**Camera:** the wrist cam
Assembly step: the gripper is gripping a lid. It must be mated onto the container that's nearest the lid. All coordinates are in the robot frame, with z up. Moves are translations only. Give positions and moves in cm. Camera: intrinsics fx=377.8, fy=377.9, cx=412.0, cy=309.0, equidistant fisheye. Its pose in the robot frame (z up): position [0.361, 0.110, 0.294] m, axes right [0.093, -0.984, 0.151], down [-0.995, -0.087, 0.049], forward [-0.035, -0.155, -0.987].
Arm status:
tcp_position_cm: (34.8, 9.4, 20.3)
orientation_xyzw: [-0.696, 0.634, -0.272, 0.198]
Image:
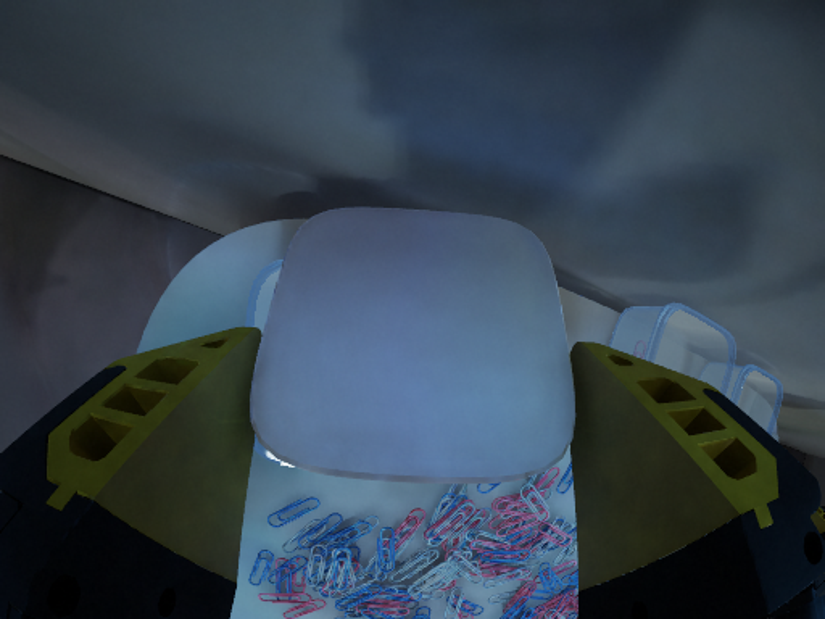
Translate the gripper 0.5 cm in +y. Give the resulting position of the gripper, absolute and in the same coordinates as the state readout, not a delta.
(34.8, 9.9, 20.3)
